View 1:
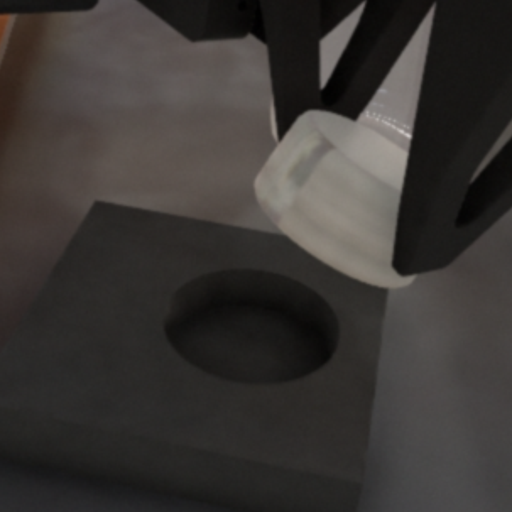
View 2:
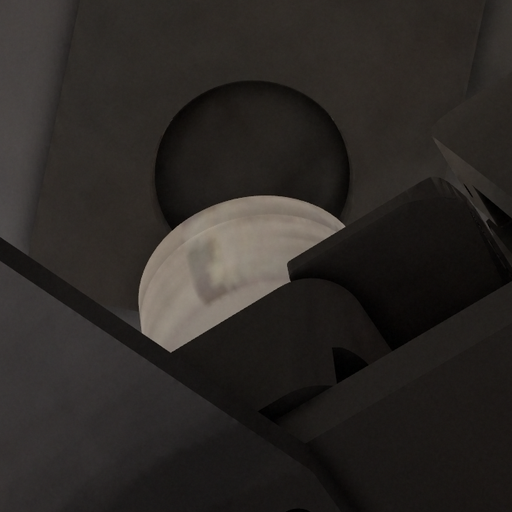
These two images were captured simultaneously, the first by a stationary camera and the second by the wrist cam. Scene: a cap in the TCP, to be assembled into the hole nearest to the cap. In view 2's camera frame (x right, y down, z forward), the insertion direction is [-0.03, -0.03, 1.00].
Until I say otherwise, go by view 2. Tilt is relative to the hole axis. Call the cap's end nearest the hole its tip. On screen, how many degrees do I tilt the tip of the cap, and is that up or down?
24°, down
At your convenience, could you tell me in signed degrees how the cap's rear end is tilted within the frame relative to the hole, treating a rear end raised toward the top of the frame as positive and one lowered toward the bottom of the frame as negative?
-24°
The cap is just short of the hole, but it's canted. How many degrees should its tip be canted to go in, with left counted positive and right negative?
-8°
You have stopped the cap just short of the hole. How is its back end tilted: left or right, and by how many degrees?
Right, 8°
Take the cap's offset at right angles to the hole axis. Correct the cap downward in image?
No
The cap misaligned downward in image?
Yes
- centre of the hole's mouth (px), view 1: [251, 322]
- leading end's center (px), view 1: [332, 231]
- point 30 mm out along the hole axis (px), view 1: [264, 218]
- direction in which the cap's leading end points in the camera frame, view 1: [-0.49, 0.77, 0.41]
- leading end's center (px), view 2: [253, 288]
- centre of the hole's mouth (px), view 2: [252, 182]
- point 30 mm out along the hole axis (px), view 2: [253, 205]
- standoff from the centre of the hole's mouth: 27.8 mm
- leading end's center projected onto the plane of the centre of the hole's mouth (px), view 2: [252, 256]
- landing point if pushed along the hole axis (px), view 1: [315, 326]
